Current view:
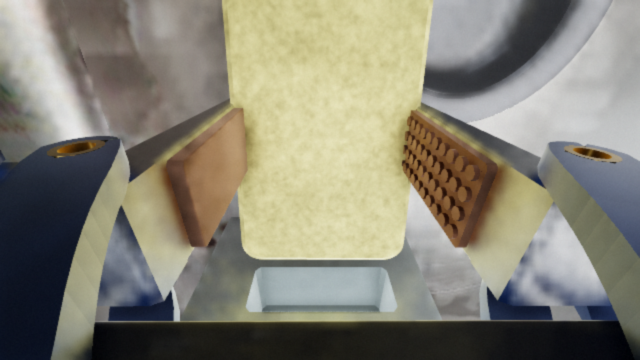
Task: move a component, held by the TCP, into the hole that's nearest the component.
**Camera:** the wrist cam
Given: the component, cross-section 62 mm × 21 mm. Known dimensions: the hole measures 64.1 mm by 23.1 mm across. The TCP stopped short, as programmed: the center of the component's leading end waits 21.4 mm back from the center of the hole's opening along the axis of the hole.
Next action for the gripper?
Tilt the component's rear end 13° towards the camera, pivoting on its leading end. Shift the component 0.3 cm towards the camera. Then guide it straight in.

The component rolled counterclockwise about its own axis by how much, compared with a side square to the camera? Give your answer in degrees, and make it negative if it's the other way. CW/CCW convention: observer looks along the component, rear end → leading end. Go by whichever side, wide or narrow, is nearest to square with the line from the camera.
2

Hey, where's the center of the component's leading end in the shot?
(322, 247)

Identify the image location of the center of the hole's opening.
(321, 287)

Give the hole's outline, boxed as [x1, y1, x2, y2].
[244, 267, 399, 311]

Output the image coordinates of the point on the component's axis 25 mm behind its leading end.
(323, 191)

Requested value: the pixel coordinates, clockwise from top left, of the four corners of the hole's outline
(256, 267), (385, 267), (399, 311), (244, 311)

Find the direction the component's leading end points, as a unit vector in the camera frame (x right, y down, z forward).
[-0.01, 0.96, 0.28]

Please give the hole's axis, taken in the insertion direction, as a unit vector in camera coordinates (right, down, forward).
[-0.01, 0.87, 0.49]

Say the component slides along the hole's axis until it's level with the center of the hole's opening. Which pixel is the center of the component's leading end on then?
(321, 281)

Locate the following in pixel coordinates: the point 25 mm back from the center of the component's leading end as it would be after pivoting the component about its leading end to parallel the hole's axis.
(323, 198)

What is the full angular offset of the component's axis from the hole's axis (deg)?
13
